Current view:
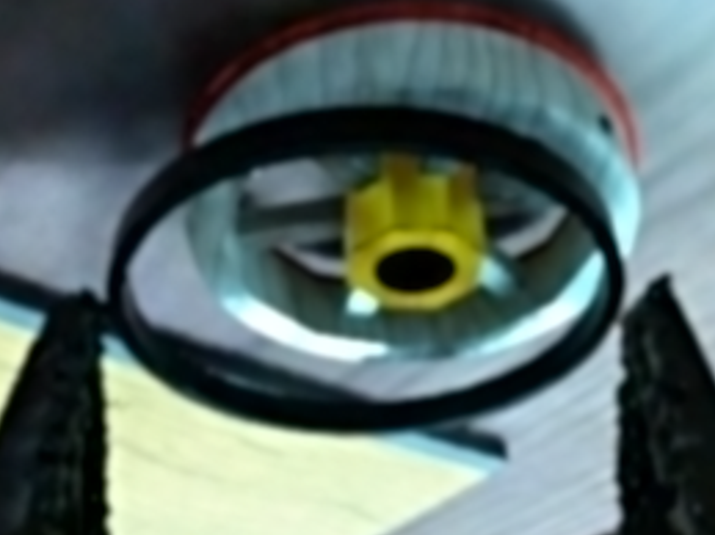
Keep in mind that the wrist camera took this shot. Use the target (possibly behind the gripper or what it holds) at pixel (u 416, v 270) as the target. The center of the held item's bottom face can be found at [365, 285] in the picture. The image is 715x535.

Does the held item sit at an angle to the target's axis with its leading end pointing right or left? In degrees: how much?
1° left

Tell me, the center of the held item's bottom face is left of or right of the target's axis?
Left

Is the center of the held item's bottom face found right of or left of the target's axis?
Left

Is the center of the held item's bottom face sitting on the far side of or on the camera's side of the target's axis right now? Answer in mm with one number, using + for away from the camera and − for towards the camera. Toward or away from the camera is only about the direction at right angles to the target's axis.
1

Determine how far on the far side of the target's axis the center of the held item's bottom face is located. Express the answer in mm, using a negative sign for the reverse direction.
1
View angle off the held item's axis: 55°
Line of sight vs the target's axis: 54°
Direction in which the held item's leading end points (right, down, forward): [-0.05, -0.81, 0.59]
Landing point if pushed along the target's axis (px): [365, 276]
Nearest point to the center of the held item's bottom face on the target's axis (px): [416, 280]
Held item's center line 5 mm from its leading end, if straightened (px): [366, 314]
